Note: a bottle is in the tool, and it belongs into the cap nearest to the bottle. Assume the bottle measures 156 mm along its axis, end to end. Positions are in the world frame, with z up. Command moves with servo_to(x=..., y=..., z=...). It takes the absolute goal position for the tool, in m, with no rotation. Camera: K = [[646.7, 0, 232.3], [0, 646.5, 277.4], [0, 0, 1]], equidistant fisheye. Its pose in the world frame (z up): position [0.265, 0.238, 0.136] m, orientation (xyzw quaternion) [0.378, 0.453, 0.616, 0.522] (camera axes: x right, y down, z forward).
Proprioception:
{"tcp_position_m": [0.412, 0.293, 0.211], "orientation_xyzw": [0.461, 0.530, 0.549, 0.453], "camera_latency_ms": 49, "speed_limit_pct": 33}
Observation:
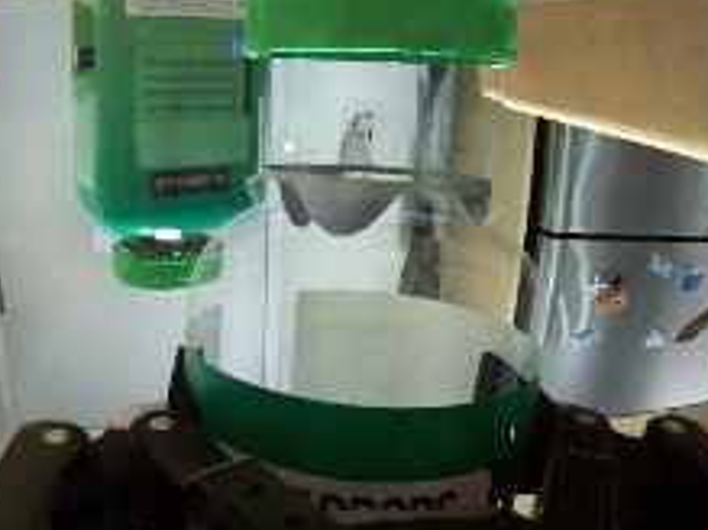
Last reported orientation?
[0.461, 0.530, 0.549, 0.453]

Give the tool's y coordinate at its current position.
0.293 m
